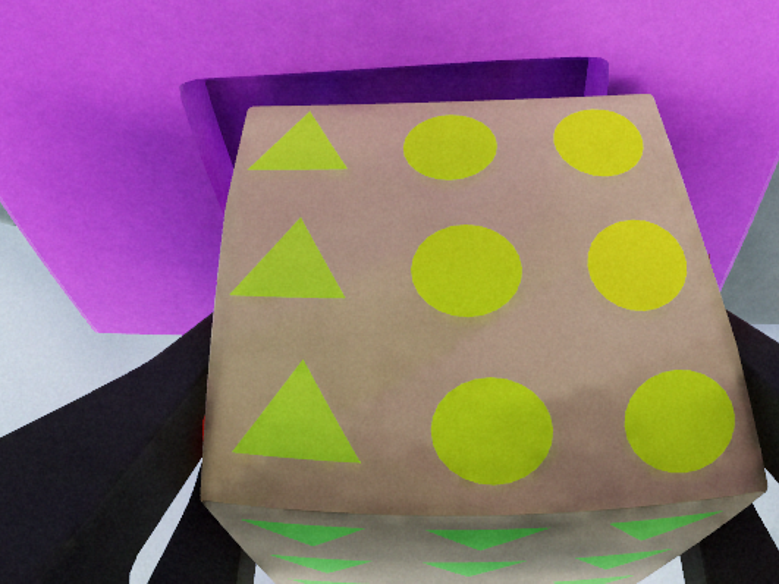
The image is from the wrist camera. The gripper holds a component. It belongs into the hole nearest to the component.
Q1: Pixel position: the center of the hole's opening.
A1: (405, 203)

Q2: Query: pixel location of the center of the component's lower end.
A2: (457, 221)

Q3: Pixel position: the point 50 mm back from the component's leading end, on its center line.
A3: (464, 524)

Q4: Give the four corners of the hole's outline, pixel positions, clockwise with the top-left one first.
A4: (172, 80), (613, 51), (573, 282), (261, 303)

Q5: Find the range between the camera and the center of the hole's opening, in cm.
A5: 13.1 cm

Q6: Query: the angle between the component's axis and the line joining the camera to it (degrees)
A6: 54.3 degrees

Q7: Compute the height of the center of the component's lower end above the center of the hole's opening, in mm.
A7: 4.1 mm

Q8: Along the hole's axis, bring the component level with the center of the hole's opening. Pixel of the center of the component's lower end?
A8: (455, 201)

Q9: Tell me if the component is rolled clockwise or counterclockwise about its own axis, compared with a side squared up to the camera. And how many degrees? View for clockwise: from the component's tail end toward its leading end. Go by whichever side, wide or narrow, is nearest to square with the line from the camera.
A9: counterclockwise, 0.9 degrees

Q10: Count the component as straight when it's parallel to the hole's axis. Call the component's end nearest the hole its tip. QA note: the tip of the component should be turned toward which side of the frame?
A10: Left

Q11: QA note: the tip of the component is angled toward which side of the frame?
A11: Right

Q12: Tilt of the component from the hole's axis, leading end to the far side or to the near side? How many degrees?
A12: far side, 0.4 degrees

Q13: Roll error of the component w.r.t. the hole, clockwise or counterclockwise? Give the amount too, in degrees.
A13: counterclockwise, 0.4 degrees

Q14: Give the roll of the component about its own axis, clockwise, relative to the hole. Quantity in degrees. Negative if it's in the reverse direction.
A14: -0.4
